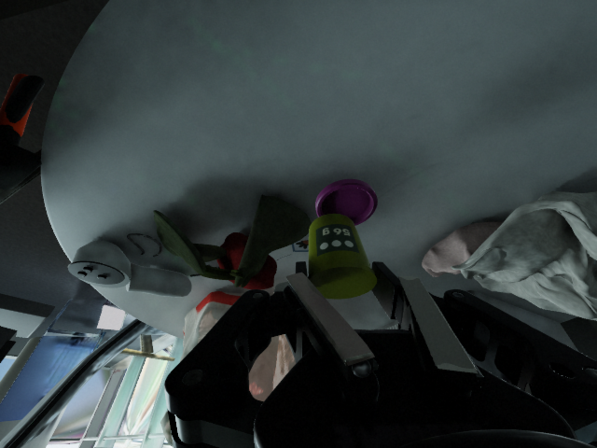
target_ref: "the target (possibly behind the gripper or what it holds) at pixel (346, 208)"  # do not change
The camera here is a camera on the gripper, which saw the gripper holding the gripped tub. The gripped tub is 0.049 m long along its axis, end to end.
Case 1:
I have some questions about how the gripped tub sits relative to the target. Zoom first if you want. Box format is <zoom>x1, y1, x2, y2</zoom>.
<zoom>270, 190, 420, 340</zoom>
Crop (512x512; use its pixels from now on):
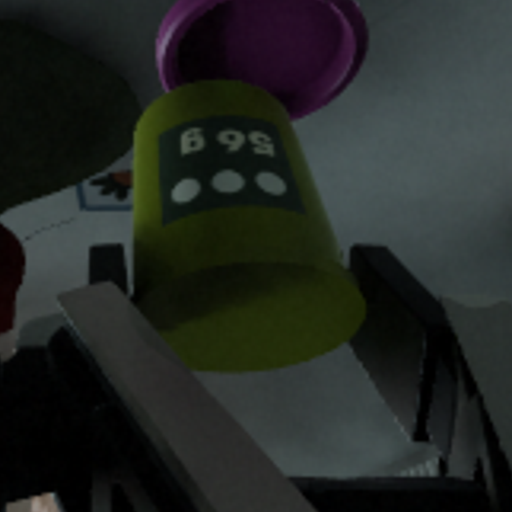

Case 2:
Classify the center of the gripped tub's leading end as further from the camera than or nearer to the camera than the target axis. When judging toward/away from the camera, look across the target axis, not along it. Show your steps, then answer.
Leading end at (211, 131), target at (262, 61)
Gap along the axis ≈ 13.1 mm
Pushed straight in, it lands at (205, 91)
Its miss has a component of 20.0 px further from the camera
Scale that way ≈ 2.86 px/mm
Offset = 20.0 / 2.86 = 7.0 mm
Final answer: further

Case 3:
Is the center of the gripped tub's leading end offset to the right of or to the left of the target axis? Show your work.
Leading end at (211, 131), target at (262, 61)
Gap along the axis ≈ 13.1 mm
Pushed straight in, it lands at (205, 91)
Its miss has a component of 61.1 px to the left
Scale that way ≈ 4.15 px/mm
Offset = 61.1 / 4.15 = 14.7 mm
Final answer: left

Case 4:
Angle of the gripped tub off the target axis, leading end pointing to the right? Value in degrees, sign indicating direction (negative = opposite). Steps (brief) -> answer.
Leading end at (211, 131)
30 mm back along its center line: (225, 239)
If it were straight, that would be at (226, 238)
The difference has a component of 1.4 px to the left
At about 4.73 px/mm, that's 1.4 / 4.73 = 0.3 mm
Its rear end leans asin(0.3 / 30) = 1° that way, so its leading end points to the right
Final answer: 1

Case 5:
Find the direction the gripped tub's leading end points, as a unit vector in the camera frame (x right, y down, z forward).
[0.00, -0.75, 0.66]
